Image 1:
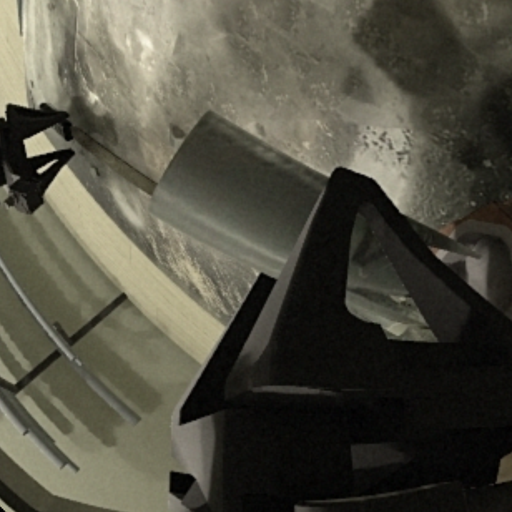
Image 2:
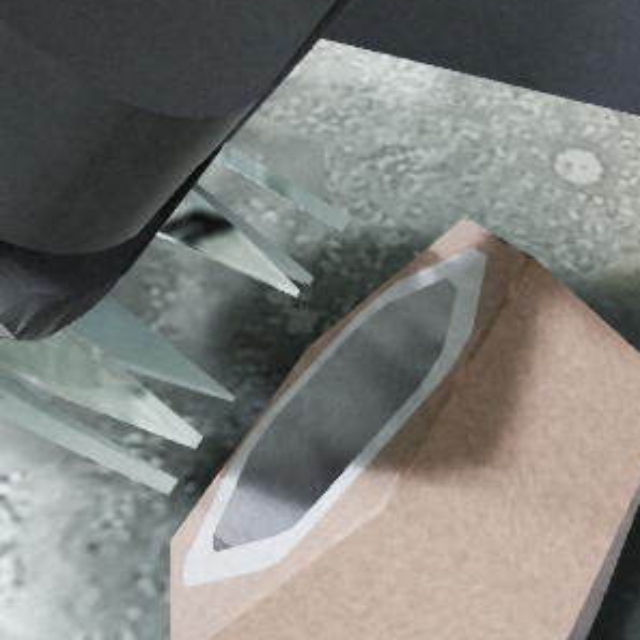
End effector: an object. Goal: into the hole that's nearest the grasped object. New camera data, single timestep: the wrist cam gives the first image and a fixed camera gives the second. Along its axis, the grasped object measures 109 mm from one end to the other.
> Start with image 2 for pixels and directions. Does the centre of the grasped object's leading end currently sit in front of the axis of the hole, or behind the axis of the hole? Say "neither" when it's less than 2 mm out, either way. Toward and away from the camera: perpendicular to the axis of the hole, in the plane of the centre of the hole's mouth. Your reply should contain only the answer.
In front
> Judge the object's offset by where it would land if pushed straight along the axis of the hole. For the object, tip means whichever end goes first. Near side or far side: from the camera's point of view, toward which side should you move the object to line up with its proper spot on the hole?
Far side
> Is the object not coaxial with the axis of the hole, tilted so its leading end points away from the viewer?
No
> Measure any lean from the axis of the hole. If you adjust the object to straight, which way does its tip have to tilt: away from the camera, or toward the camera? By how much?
Away from the camera, 12 degrees
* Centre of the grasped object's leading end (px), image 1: (451, 290)
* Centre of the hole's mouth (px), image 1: (473, 280)
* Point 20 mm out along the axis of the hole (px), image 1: (439, 277)
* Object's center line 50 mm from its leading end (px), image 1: (338, 245)
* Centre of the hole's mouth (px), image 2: (335, 409)
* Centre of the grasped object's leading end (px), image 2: (265, 357)
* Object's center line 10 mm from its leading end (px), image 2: (186, 314)
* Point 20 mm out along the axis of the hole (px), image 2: (205, 309)
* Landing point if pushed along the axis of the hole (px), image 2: (342, 416)
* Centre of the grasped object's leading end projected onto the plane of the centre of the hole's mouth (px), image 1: (471, 291)
